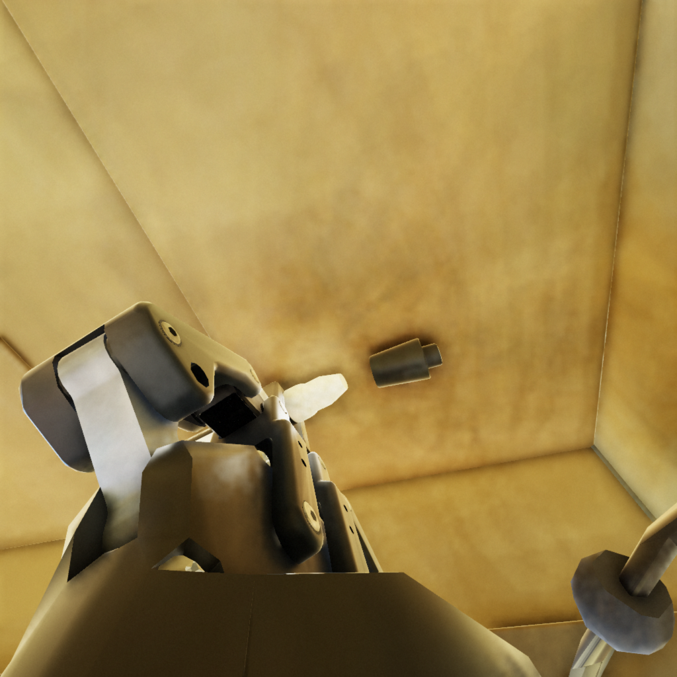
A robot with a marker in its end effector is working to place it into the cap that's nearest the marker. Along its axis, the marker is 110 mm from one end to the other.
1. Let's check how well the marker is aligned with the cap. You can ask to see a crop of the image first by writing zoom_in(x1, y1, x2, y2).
zoom_in(260, 280, 400, 420)
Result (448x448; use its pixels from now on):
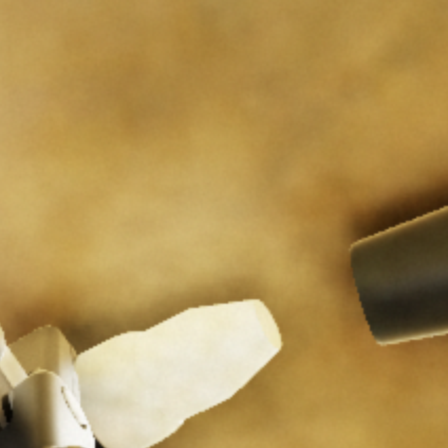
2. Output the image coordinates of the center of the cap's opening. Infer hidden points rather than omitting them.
(367, 293)
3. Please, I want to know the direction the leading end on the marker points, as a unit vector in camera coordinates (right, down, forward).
[0.86, -0.46, -0.22]
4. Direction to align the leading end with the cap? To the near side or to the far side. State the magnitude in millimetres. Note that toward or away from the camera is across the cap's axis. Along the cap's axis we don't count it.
Unclear from this view: probably between 7.0 mm to the near side and 4.0 mm to the far side. A closer look or another angle would help.
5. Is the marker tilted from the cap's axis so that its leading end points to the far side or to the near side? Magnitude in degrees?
Near side, 2 deg
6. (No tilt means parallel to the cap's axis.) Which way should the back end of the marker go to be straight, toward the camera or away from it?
Toward the camera, by 2°.
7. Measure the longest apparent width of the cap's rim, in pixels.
101 px
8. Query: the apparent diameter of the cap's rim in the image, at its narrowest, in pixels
13 px
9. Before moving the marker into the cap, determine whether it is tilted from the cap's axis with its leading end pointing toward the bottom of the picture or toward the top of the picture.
Up
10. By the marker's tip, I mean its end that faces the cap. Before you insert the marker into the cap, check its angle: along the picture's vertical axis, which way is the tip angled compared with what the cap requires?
Up
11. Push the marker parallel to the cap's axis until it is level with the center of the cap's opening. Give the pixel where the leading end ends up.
(366, 296)
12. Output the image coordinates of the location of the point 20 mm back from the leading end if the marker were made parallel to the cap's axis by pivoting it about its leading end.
(143, 359)
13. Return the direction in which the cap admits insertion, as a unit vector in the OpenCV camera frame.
[0.94, -0.29, -0.20]
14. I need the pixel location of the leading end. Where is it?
(268, 324)
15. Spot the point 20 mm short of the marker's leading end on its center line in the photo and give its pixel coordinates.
(153, 380)
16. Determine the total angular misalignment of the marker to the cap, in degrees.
10 deg
